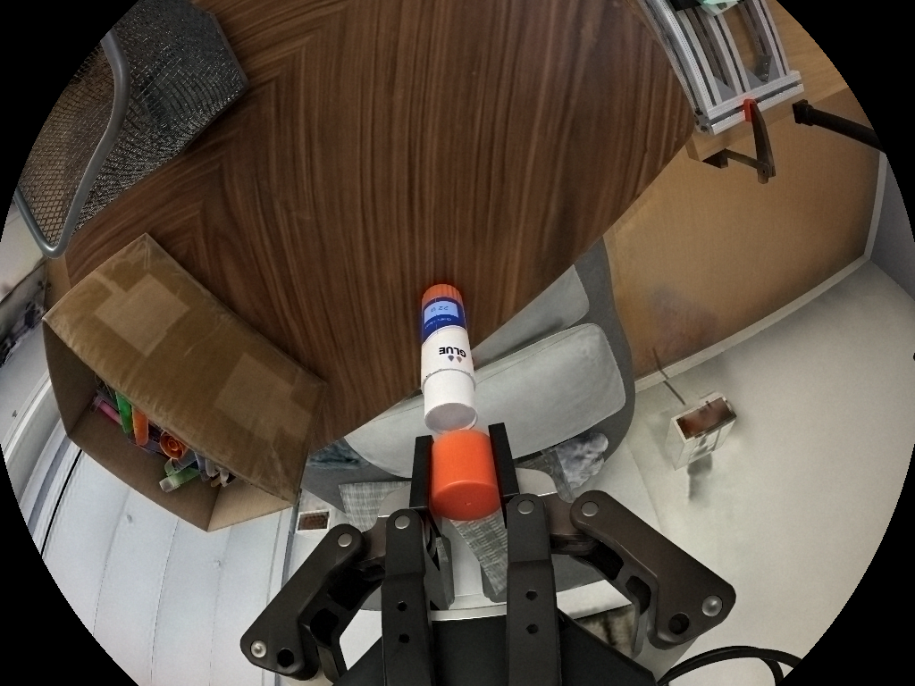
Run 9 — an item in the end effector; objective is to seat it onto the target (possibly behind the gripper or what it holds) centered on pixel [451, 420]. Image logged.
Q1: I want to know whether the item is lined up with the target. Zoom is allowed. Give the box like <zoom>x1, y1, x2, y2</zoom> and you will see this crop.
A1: <zoom>380, 340, 570, 530</zoom>
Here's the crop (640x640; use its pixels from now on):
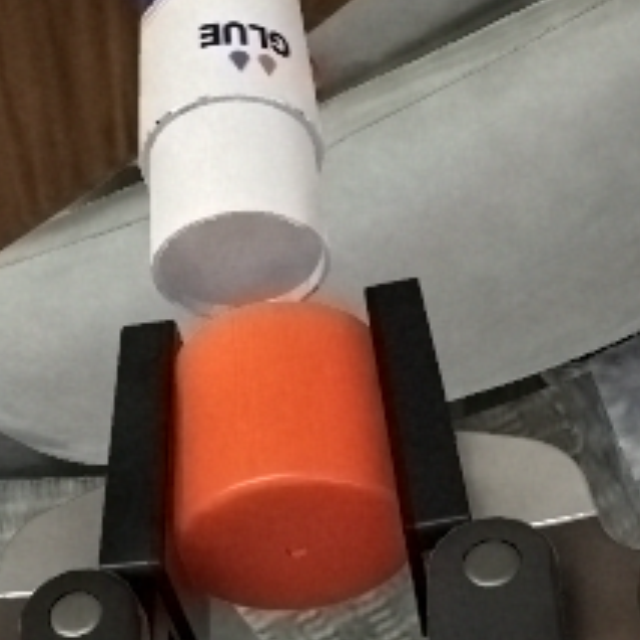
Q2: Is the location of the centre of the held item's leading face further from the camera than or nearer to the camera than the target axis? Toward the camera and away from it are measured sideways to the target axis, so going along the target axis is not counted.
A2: Further
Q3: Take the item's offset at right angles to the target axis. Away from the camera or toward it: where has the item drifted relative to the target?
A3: Away from it
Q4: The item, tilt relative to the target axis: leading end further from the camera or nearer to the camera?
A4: Further
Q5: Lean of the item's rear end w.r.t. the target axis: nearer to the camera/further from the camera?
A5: Nearer
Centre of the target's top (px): [241, 269]
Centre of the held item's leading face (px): [281, 378]
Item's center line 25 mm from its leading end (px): [296, 545]
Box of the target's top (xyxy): [151, 210, 330, 321]
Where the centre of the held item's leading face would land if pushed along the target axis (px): [271, 284]
